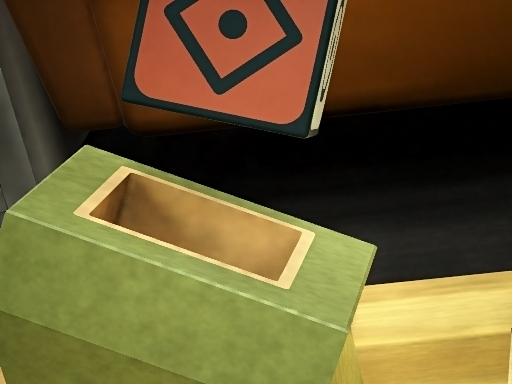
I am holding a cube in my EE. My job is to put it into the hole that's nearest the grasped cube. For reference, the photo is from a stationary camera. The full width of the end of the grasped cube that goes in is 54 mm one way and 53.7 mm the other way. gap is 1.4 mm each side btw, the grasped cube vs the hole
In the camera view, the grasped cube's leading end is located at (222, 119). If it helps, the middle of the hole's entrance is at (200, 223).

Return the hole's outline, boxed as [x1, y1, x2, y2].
[87, 171, 303, 282]

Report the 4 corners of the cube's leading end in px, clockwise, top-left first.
(118, 101), (146, 101), (317, 136), (307, 139)

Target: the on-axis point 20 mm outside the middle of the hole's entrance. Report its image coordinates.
(220, 161)

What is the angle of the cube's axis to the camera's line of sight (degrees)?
88°

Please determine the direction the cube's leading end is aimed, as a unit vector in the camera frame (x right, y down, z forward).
[-0.20, 0.98, 0.06]

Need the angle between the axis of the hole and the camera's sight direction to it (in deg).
74°

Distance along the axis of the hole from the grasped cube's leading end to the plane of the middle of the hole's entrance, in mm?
32 mm

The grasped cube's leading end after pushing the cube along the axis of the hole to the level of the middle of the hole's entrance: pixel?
(190, 220)

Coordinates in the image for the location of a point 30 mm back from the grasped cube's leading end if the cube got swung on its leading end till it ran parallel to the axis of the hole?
(254, 22)

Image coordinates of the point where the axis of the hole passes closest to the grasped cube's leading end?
(232, 123)

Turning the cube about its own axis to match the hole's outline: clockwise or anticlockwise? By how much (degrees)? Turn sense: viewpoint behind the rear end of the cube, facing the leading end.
Clockwise, 1°

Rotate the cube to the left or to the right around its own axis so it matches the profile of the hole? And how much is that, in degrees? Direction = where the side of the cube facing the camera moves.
Left, 1°

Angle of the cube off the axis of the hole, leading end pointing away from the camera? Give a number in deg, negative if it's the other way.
-12

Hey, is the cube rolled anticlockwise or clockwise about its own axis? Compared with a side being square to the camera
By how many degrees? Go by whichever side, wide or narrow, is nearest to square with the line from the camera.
Clockwise, 6°

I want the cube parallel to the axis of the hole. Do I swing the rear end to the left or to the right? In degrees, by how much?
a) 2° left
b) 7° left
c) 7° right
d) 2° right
c

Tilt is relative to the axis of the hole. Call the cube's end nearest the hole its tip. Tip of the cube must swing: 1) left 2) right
1
